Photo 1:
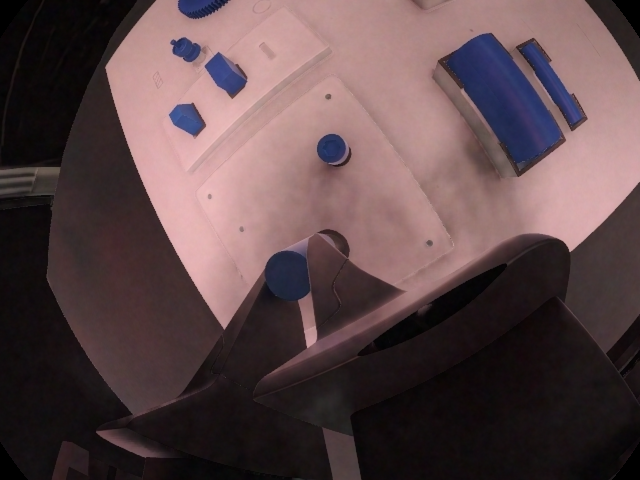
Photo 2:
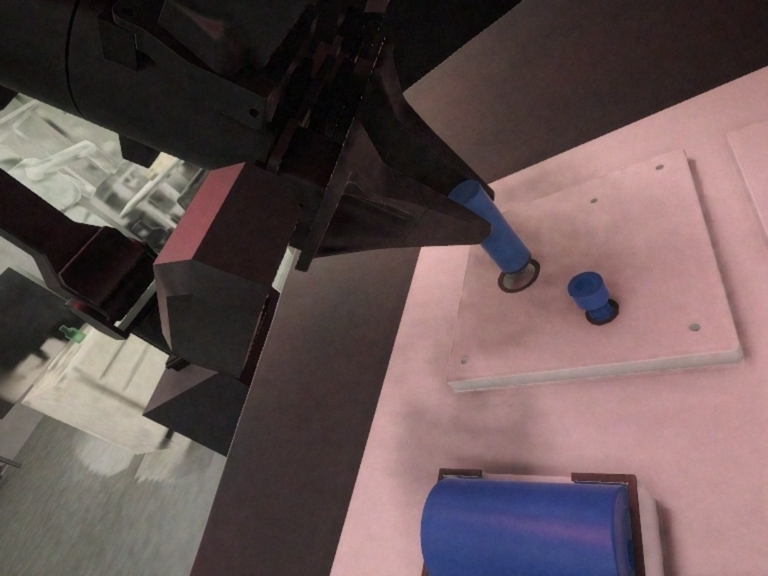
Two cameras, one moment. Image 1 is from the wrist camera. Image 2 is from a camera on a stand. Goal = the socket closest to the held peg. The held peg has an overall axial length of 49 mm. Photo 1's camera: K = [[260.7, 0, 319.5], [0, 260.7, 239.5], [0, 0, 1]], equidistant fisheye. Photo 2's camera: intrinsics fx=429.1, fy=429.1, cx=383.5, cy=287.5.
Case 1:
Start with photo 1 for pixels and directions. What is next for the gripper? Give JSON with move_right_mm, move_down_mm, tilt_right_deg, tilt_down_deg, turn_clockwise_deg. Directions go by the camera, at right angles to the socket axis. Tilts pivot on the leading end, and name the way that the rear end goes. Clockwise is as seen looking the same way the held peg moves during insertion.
{"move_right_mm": 2.3, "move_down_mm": 2.1, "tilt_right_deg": -4, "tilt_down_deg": 3, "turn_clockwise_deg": 0}
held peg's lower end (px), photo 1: [319, 249]
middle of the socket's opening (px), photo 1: [328, 250]
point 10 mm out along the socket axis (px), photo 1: [324, 254]
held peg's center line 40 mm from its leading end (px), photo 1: [296, 269]
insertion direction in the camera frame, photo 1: [0.26, -0.17, 0.95]
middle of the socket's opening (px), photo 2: [518, 275]
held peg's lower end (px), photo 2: [515, 261]
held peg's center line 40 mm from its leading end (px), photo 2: [473, 207]
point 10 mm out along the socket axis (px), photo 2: [508, 262]
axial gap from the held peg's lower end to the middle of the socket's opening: 9.0 mm
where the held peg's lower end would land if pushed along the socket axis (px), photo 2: [524, 272]
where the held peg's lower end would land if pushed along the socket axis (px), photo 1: [324, 246]
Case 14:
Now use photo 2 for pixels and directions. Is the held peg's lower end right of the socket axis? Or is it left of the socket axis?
right
